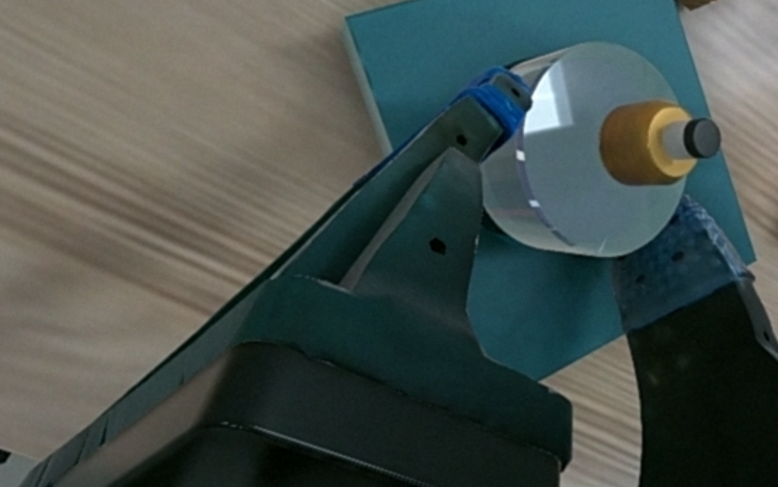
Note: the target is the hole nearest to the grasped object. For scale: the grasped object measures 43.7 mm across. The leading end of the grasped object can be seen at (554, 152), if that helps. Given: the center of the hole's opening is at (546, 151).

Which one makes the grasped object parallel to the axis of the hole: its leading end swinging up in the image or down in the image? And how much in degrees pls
up, 5°
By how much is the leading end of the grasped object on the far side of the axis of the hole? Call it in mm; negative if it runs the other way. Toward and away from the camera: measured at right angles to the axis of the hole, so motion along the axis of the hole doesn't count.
0
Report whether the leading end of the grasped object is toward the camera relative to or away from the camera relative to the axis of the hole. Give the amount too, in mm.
0 mm
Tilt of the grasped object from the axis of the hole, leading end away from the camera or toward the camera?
toward
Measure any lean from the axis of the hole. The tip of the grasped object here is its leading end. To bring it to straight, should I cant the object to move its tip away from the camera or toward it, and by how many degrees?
Tip away from the camera, 12°
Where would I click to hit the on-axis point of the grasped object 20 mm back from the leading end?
(607, 147)
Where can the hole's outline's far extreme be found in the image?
(630, 156)
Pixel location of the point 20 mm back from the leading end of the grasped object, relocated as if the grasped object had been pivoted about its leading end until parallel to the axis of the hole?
(589, 154)
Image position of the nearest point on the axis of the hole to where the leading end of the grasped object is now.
(554, 151)
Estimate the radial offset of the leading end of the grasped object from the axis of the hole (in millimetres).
0 mm
